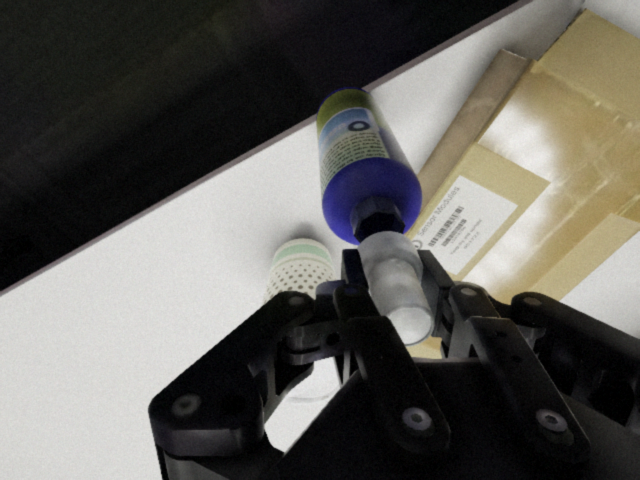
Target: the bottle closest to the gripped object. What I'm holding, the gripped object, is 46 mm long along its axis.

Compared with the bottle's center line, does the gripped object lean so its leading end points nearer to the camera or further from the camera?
Further
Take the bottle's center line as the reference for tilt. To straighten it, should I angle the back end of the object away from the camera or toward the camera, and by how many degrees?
Away from the camera, 8.4 degrees
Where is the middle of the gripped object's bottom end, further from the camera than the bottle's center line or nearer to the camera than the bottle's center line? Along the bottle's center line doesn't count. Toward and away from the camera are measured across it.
Further
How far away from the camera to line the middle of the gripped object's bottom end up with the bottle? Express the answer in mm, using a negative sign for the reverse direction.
-9.8
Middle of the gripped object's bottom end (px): (384, 259)
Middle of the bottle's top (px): (379, 230)
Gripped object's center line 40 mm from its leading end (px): (404, 316)
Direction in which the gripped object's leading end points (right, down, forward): [-0.02, -0.46, 0.89]
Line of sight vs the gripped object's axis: 32.4 deg
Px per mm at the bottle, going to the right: 2.2
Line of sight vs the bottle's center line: 36.4 deg
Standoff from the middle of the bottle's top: 8.7 mm
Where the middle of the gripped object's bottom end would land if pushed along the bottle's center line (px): (381, 247)
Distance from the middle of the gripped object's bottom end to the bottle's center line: 9.9 mm
